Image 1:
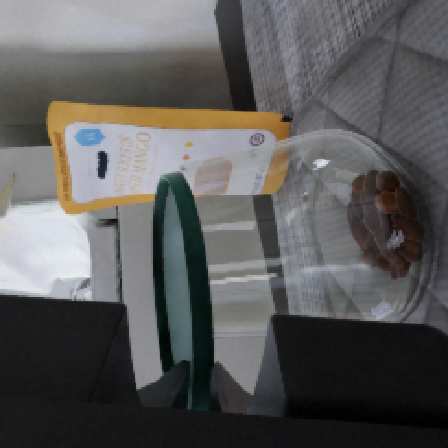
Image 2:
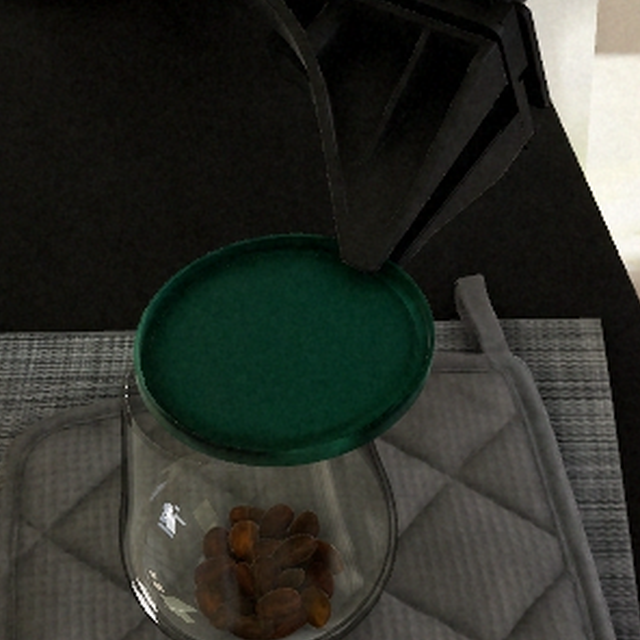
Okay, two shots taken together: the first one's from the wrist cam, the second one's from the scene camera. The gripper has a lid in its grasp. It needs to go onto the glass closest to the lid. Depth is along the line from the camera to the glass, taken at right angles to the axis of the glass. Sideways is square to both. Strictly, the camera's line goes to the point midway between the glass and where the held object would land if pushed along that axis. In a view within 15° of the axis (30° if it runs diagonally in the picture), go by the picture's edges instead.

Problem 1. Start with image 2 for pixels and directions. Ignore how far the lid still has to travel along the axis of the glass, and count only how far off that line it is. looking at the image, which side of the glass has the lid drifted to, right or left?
right
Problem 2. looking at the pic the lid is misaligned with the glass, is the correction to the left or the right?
to the left
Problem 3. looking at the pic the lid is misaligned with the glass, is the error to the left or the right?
to the right
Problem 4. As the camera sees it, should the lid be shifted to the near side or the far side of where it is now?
the near side
